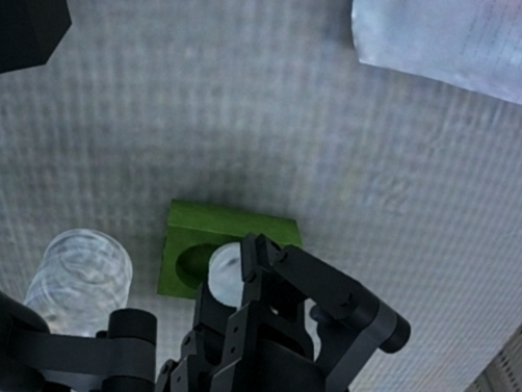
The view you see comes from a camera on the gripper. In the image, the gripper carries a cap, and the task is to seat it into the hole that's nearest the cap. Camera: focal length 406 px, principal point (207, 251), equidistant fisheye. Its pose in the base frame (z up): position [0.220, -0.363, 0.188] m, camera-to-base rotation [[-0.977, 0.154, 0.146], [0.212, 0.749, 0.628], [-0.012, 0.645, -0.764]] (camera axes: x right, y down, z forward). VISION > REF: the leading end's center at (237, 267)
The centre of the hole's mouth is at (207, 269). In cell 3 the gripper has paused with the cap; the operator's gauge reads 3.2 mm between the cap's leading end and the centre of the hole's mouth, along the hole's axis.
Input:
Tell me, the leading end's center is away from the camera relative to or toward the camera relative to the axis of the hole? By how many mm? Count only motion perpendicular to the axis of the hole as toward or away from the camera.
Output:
Toward, 3.9 mm
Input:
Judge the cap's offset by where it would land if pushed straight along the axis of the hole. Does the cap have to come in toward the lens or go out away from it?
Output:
out
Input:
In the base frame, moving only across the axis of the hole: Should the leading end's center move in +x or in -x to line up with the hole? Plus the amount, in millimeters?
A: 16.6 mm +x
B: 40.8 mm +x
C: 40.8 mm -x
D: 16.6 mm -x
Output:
A
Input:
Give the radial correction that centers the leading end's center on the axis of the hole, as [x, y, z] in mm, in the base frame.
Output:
[16.6, 1.1, 0.0]
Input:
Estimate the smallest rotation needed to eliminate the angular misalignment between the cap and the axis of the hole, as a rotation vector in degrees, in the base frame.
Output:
[-9, 0, 0]
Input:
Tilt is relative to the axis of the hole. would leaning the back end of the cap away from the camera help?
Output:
yes
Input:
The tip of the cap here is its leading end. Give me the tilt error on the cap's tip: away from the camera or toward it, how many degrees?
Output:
Away from the camera, 8.8°
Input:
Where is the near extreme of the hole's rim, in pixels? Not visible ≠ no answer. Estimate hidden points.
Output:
(206, 243)
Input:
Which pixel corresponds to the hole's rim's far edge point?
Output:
(209, 292)
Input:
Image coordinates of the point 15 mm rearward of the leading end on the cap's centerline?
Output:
(238, 283)
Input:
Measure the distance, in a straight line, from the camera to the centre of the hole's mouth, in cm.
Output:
22.3 cm
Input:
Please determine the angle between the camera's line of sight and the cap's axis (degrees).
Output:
33.5°
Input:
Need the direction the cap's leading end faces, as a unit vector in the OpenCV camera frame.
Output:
[0.04, -0.52, 0.85]
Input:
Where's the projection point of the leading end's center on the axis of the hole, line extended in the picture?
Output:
(207, 273)
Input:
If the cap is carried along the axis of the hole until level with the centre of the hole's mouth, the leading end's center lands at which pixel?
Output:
(237, 263)
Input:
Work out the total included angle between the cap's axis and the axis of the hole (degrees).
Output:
8.9°
